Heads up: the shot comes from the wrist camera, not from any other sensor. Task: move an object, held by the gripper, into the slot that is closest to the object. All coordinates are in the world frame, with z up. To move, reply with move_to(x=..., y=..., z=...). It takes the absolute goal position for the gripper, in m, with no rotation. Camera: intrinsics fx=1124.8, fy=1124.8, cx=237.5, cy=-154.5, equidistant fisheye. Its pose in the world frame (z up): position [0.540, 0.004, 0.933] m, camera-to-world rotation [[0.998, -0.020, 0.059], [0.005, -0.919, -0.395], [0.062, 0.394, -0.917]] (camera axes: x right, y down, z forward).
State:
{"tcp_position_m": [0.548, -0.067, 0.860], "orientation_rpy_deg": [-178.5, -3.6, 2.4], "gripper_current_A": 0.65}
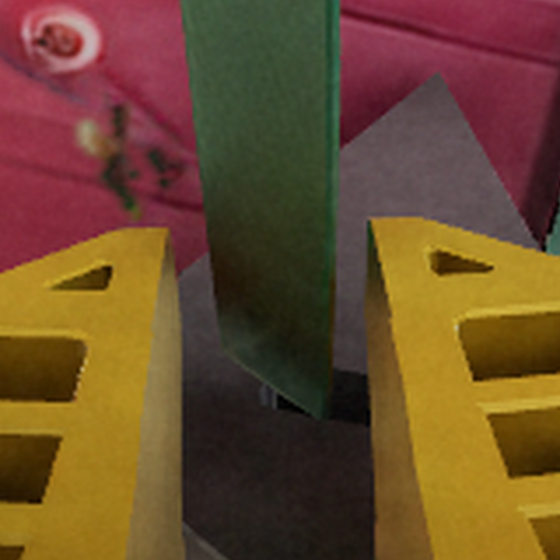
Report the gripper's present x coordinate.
0.548
